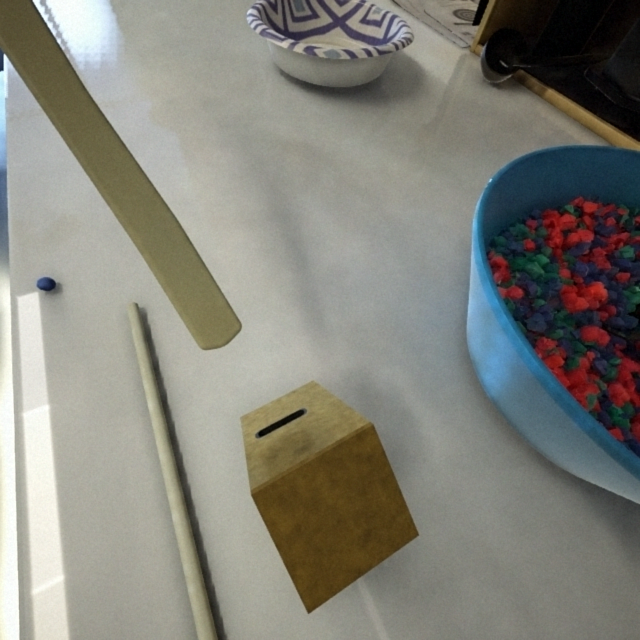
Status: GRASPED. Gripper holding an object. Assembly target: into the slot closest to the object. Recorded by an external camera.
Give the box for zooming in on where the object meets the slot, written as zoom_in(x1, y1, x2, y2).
zoom_in(20, 180, 390, 550)
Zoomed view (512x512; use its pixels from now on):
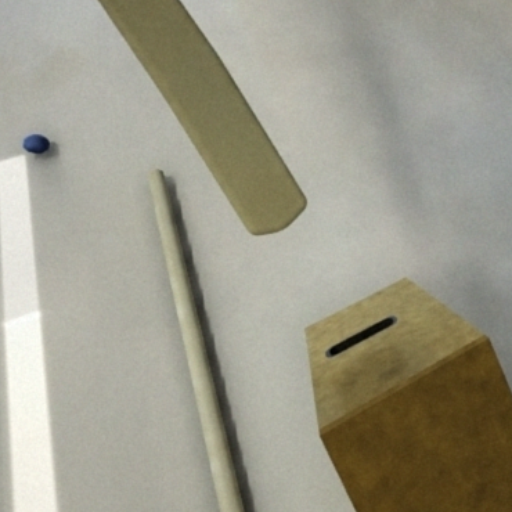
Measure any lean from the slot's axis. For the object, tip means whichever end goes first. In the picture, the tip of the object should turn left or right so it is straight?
left
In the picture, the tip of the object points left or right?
right
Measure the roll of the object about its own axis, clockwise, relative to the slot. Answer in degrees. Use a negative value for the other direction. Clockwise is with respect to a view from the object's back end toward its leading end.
-8
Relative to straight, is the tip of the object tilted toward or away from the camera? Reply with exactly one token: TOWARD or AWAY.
AWAY
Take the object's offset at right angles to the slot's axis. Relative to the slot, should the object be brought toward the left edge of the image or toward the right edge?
It should be brought toward the right edge.
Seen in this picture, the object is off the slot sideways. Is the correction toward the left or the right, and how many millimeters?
Toward the right, 4.5 mm
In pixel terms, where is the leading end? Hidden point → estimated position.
(285, 227)
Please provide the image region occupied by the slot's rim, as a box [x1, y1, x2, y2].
[329, 318, 393, 355]
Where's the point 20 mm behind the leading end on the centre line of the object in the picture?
(228, 130)
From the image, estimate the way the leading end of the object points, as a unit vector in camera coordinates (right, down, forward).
[0.41, 0.87, 0.30]
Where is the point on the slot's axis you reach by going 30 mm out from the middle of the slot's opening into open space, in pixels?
(298, 195)
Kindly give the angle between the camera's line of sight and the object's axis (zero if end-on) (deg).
77
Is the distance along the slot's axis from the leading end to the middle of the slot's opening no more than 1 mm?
no
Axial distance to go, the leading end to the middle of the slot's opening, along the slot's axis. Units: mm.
25.4 mm
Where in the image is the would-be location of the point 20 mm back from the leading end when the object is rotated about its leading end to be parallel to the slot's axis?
(239, 127)
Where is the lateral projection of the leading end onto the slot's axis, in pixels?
(308, 217)
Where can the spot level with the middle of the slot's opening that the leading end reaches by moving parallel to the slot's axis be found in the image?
(340, 347)
